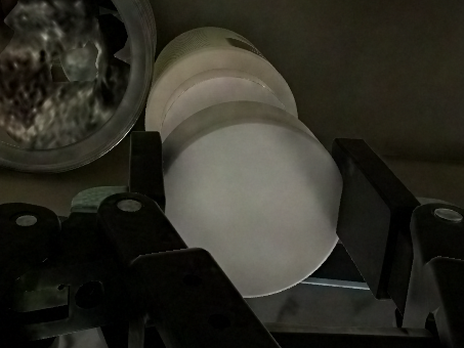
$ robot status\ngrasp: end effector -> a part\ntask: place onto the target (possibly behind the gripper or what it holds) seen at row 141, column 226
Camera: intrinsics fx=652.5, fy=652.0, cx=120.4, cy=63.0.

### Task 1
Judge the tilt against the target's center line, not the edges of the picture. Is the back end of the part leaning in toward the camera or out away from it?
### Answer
away
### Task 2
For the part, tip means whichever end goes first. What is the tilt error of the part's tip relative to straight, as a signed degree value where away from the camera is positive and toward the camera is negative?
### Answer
-5°
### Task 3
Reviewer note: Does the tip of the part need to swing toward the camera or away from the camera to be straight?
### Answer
The tip needs to swing 5° away from the camera.
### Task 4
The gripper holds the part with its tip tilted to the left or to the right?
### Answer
The tip is tilted to the left.
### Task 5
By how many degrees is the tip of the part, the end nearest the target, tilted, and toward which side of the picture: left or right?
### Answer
2° to the left
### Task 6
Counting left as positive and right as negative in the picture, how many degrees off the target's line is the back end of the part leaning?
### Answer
-2°
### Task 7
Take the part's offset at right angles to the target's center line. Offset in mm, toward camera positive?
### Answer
-4 mm
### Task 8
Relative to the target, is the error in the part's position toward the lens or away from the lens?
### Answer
Away from the lens
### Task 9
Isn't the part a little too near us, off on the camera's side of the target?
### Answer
No
